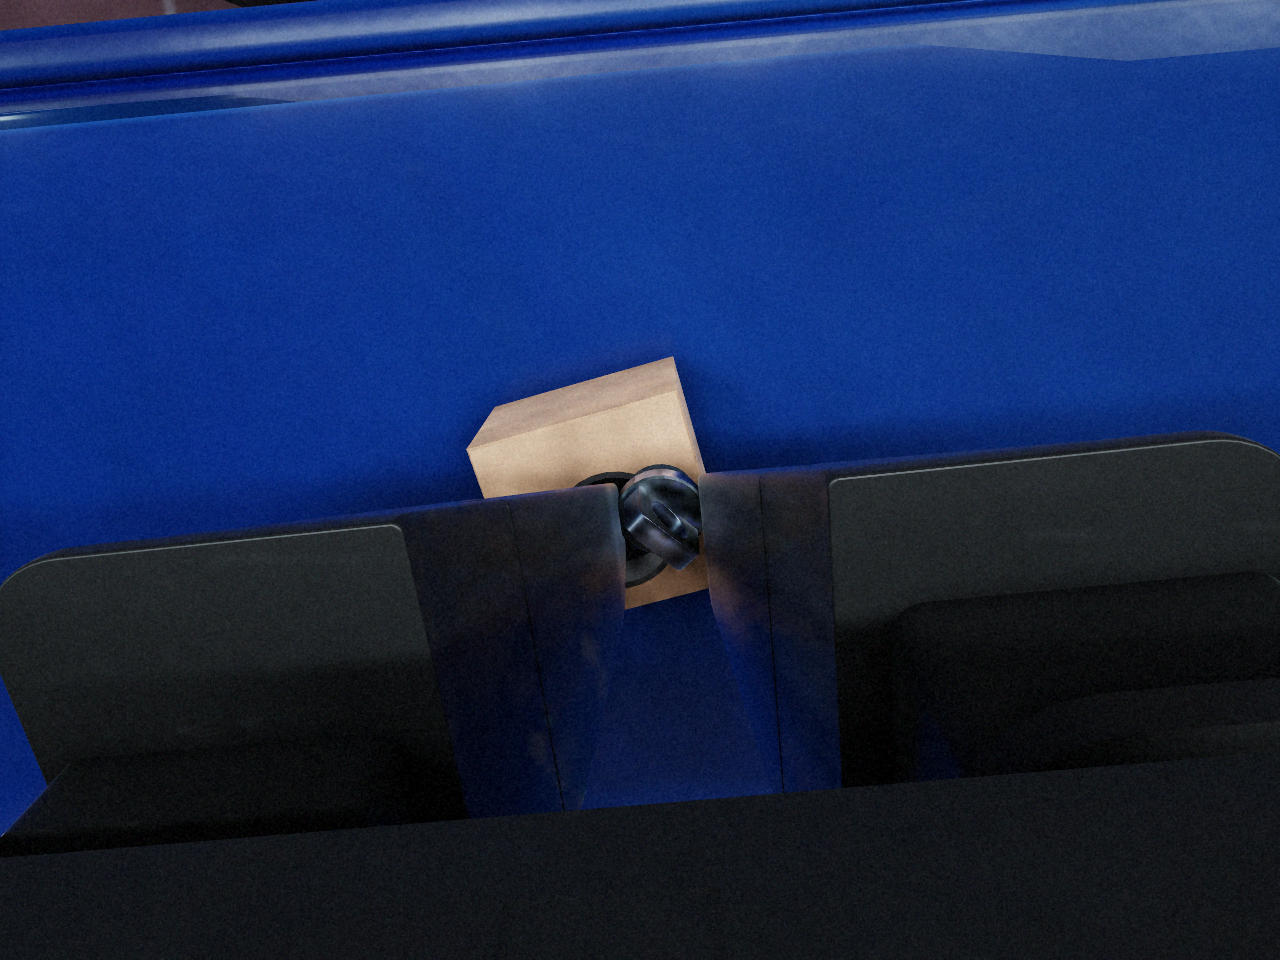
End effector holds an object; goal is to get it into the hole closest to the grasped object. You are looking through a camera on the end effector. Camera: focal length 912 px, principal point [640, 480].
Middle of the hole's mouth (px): [616, 531]
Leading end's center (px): [660, 494]
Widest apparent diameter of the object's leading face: 71 px
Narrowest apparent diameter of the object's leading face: 61 px
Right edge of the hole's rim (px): [673, 533]
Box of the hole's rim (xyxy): [560, 478, 672, 582]
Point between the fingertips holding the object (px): [669, 504]
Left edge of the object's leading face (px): [624, 493]
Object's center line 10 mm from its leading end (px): [661, 530]
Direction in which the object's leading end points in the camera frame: [0.00, -0.47, 0.88]
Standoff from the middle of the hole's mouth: 2 mm
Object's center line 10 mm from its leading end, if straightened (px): [661, 519]
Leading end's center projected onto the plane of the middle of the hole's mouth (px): [660, 489]

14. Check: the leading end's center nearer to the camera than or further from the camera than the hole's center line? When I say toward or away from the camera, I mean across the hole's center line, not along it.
Nearer

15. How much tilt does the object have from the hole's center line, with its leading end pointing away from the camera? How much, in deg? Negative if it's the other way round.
-9.7

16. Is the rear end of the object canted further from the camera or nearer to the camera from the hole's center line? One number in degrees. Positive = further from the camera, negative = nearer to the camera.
9.7
